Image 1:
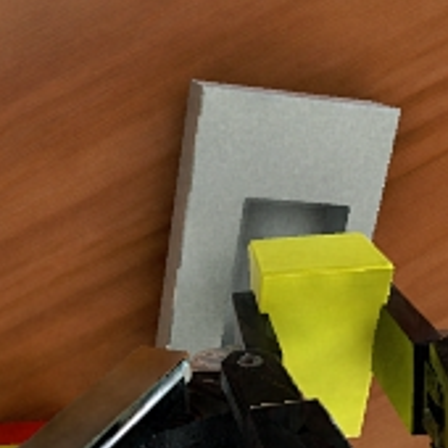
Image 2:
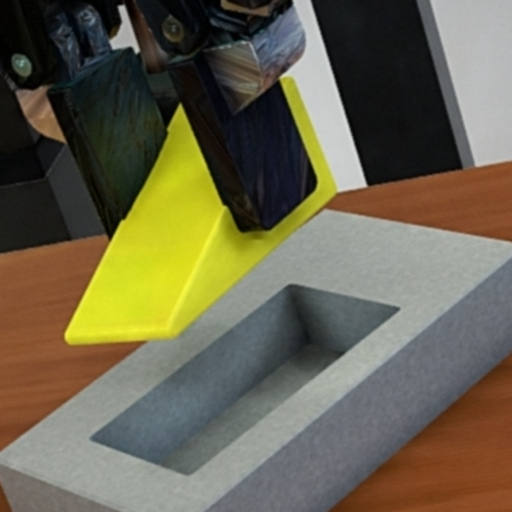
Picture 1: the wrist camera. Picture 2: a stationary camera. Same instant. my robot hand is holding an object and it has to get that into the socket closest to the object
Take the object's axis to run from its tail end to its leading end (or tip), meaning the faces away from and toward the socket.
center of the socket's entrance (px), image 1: (280, 299)
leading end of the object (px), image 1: (307, 339)
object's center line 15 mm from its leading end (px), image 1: (318, 366)
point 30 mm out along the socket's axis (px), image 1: (314, 345)
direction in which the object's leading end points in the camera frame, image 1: [0.00, -0.26, 0.96]
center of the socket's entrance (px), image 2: (245, 373)
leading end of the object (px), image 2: (206, 268)
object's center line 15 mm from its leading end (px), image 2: (178, 202)
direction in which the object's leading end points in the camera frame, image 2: [0.39, 0.86, 0.32]
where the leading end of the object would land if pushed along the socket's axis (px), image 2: (242, 374)
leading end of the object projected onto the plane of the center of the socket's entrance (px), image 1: (279, 300)

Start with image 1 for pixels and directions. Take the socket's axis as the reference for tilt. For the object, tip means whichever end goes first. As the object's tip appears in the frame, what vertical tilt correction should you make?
Tip tilted up

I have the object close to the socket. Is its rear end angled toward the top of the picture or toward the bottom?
Top

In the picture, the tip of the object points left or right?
right

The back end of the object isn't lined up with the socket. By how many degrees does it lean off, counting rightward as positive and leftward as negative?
-8°

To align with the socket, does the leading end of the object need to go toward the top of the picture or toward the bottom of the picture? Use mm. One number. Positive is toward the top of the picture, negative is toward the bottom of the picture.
+0.4

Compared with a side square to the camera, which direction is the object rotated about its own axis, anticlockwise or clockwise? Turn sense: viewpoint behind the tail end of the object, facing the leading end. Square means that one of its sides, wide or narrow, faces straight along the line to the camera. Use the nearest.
clockwise

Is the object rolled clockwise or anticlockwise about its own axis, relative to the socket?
anticlockwise

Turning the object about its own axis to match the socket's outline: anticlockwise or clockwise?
clockwise

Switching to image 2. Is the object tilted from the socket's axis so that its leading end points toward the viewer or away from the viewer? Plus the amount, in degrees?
7° toward

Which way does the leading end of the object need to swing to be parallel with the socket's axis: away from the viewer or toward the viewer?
away
